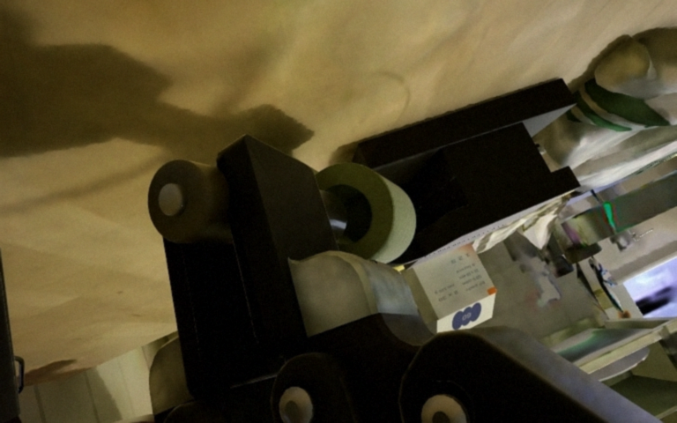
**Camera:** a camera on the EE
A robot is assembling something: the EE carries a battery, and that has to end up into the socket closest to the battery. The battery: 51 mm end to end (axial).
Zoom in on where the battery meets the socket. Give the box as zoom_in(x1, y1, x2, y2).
zoom_in(190, 110, 430, 350)
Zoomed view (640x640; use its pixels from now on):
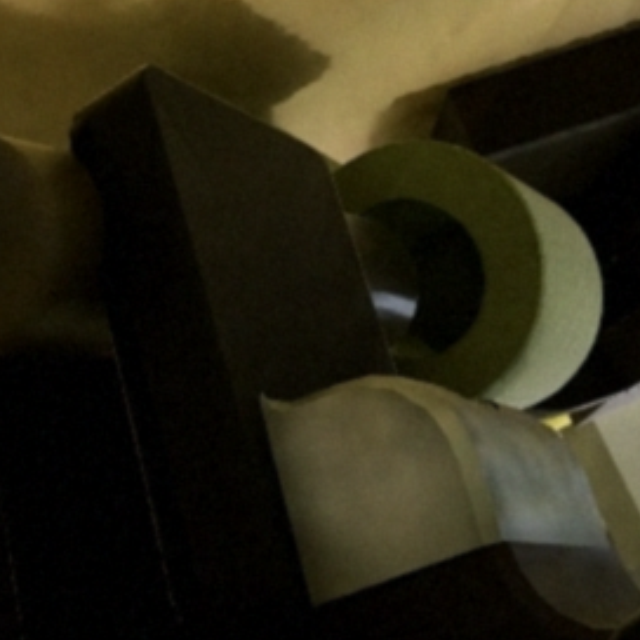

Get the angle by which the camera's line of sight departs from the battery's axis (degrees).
27 deg

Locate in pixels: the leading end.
(359, 287)

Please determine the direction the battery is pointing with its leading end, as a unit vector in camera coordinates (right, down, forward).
[0.43, 0.05, 0.90]

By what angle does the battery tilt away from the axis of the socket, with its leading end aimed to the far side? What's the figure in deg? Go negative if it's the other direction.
-4

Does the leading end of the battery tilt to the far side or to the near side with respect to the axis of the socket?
Near side

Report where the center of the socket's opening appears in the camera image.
(407, 277)

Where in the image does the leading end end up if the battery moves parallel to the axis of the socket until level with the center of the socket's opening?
(374, 290)

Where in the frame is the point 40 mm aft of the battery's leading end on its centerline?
(85, 264)

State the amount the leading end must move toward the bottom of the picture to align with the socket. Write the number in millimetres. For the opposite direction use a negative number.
-2

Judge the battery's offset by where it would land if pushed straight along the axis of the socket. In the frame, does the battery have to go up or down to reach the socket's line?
It has to go up in the frame.

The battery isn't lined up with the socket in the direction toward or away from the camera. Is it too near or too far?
Too far

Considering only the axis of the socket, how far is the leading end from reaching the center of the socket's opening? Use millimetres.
4 mm

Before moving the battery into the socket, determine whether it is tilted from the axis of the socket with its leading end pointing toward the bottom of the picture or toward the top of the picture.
Up

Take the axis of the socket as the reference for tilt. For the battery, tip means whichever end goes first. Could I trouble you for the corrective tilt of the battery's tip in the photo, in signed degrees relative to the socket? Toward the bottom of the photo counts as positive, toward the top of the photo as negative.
+3°
